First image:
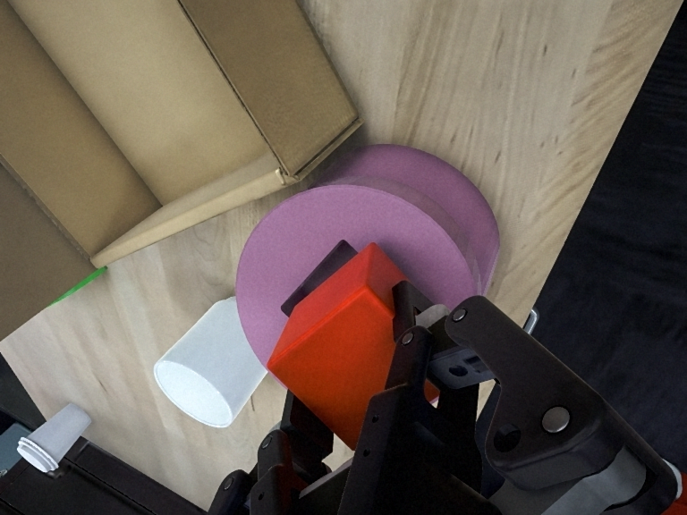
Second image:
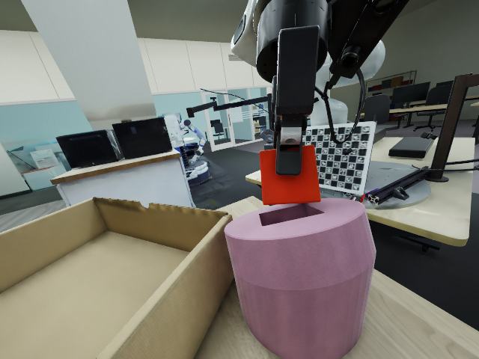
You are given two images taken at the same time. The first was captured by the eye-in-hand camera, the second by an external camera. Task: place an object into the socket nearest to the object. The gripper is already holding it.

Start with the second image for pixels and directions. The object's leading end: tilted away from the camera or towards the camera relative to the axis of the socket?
Towards
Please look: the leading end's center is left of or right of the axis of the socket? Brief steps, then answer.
Leading end at [288, 202], socket at [286, 213]
Gap along the axis ≈ 7.6 mm
Pushed straight in, it lands at [290, 209]
Its miss has a component of 4.8 px right
Scale that way ≈ 1.02 px/mm
Offset = 4.8 / 1.02 = 4.7 mm
=> Right
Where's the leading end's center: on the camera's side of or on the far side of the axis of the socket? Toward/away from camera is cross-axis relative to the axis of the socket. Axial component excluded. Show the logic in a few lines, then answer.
The second image: leading end at [288, 202], socket at [286, 213]
The first image: leading end at [368, 312], socket at [347, 311]
Let g be the gap along the axis, d the offset away from the second image's camera, and s the offset to the right in the second image
s ≈ 4.7 mm
In the second image it looks 10.2 mm out along the axis: 0.97 g + 0.23 d = 10.2
In the first image it looks -5.3 mm out along the axis: 0.48 g - 0.83 d + 0.27 s = -5.3
Solving: g = 7.6 mm, d = 12.3 mm
=> Far side
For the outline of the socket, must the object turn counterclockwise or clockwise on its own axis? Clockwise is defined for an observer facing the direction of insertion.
Counterclockwise
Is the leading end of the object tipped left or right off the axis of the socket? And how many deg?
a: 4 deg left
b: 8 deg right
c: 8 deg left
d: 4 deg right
c
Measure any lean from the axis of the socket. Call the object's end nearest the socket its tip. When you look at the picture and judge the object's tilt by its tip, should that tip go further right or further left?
The tip should go further right.
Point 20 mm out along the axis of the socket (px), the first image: [335, 328]
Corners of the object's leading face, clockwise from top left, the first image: [293, 306], [373, 239], [446, 319], [364, 378]
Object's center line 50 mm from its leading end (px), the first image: [360, 371]
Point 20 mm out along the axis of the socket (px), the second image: [281, 193]
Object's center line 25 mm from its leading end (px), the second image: [286, 179]
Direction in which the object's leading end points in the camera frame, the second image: [0.07, 0.99, -0.12]
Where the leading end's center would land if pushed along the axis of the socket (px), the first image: [372, 306]
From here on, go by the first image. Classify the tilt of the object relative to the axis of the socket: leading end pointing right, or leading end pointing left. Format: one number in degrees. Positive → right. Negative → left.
-11
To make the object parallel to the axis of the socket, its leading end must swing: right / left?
Right
